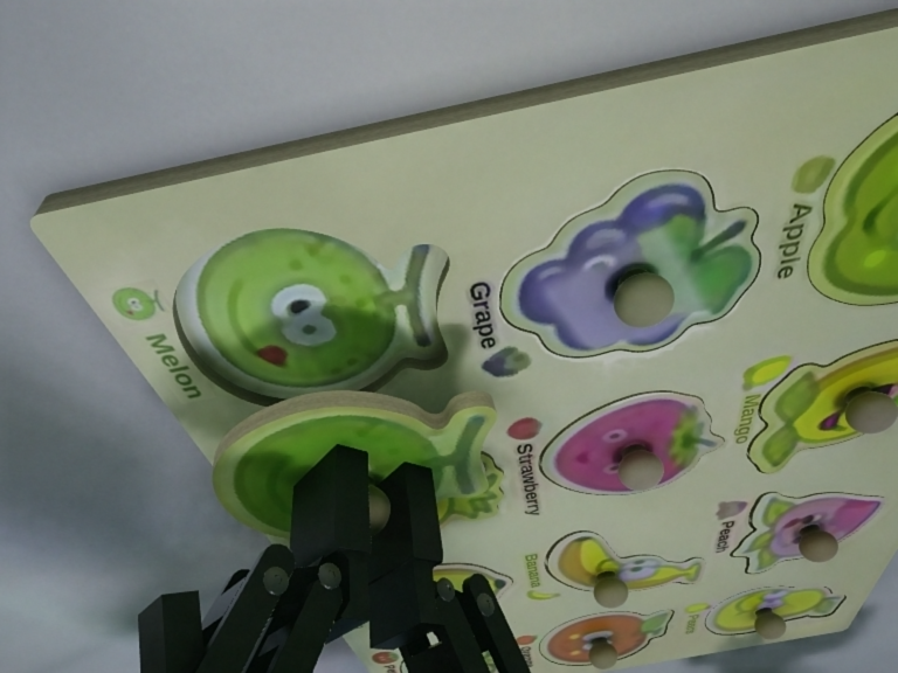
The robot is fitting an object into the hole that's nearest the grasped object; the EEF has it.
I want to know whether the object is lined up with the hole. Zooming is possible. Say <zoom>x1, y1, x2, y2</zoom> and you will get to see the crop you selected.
<zoom>50, 80, 610, 640</zoom>
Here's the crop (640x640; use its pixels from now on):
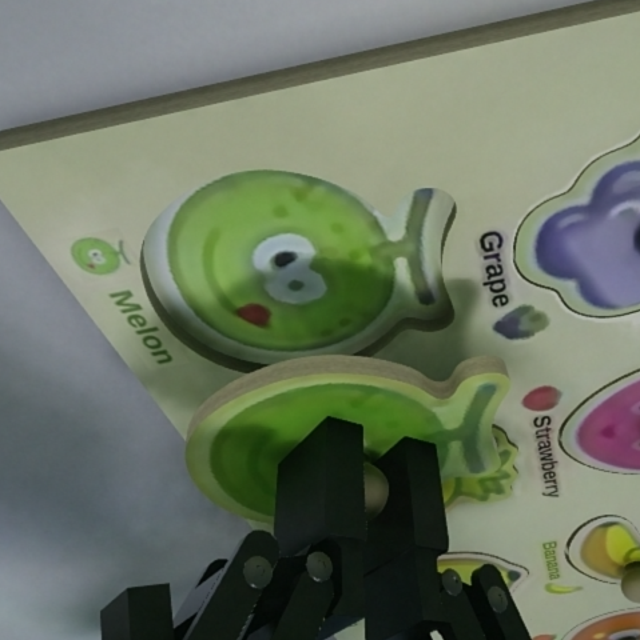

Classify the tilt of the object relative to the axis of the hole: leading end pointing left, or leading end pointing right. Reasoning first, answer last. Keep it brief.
Leading end at [361, 433]
10 mm back along its center line: [365, 480]
If it were straight, that would be at [361, 479]
The difference has a component of 3.8 px right
At about 5.55 px/mm, that's 3.8 / 5.55 = 0.7 mm
Its rear end leans asin(0.7 / 10) = 4° that way, so its leading end points left
=> Left

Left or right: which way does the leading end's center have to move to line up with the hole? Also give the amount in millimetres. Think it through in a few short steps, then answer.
Leading end at [361, 433], hole at [313, 281]
Gap along the axis ≈ 24.2 mm
Pushed straight in, it lands at [359, 340]
Its miss has a component of 46.2 px right
Scale that way ≈ 4.94 px/mm
Offset = 46.2 / 4.94 = 9.4 mm
=> Left, 9.4 mm

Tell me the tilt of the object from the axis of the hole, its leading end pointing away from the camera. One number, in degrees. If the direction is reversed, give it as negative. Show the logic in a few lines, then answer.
Leading end at [361, 433]
10 mm back along its center line: [365, 480]
If it were straight, that would be at [361, 479]
The difference has a component of 2.0 px away from the camera
At about 3.06 px/mm, that's 2.0 / 3.06 = 0.7 mm
Its rear end leans asin(0.7 / 10) = 4° that way, so its leading end points toward the camera
=> -4

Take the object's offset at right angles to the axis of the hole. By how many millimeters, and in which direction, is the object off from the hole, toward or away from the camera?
17.2 mm away from the camera
